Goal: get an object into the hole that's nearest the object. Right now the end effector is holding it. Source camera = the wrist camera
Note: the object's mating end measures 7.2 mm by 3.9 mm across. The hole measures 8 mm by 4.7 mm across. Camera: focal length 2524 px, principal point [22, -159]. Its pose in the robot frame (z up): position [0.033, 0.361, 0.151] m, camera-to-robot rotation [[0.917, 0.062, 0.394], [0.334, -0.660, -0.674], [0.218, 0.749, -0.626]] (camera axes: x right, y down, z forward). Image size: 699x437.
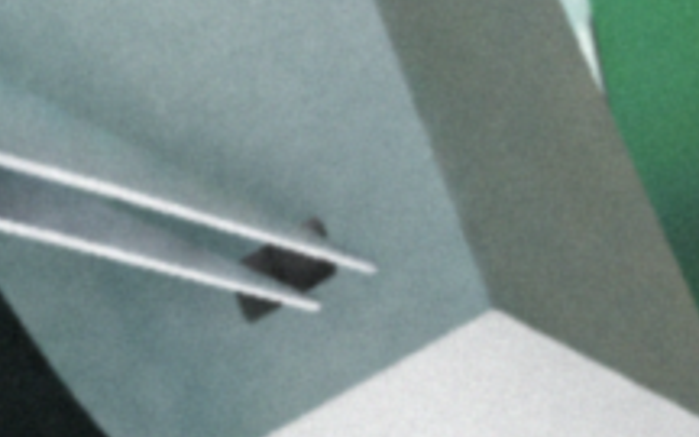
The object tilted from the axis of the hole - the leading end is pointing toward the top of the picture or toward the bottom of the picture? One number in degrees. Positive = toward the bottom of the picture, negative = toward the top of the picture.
-4
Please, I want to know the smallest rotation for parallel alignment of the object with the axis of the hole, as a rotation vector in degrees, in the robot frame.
[2, 4, -9]
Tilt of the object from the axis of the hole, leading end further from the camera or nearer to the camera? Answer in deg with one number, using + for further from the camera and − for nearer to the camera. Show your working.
Leading end at [345, 286]
20 mm back along its center line: [124, 203]
If it were straight, that would be at [166, 196]
The difference has a component of 38.6 px further from the camera
At about 12.63 px/mm, that's 38.6 / 12.63 = 3.1 mm
Its tail end leans asin(3.1 / 20) = 9° that way, so its leading end points nearer to the camera
So: -9
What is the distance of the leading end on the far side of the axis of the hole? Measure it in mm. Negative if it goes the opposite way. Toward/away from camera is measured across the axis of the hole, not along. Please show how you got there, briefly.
Leading end at [345, 286], hole at [282, 269]
Gap along the axis ≈ 2.9 mm
Pushed straight in, it lands at [368, 298]
Its miss has a component of 89.9 px nearer to the camera
Scale that way ≈ 12.2 px/mm
Offset = 89.9 / 12.2 = 7.4 mm
So: -7.4
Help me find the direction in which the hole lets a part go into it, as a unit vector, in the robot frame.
[0.86, -0.51, 0.00]
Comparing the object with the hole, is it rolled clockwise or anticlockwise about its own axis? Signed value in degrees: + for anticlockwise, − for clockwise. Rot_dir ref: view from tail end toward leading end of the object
-3
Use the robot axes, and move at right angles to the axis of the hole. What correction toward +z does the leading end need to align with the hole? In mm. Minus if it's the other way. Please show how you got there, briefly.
Move toward the bottom of the picture ≈ 0.9 mm, along [-0.39, -0.67, 0.64]
Move further from the camera ≈ 7.4 mm, along [-0.32, -0.55, -0.77]
z: 0.9 × 0.64 + 7.4 × -0.77 = -5.1 mm
So: -5.1
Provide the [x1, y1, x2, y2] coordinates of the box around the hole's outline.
[227, 212, 340, 327]
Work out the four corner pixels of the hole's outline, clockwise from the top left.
[227, 267], [319, 212], [340, 271], [245, 327]
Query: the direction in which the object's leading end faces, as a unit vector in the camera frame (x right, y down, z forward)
[0.74, 0.35, 0.57]
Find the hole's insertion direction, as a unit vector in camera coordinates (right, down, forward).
[0.62, 0.39, 0.68]
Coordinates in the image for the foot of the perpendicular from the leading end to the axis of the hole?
[258, 257]
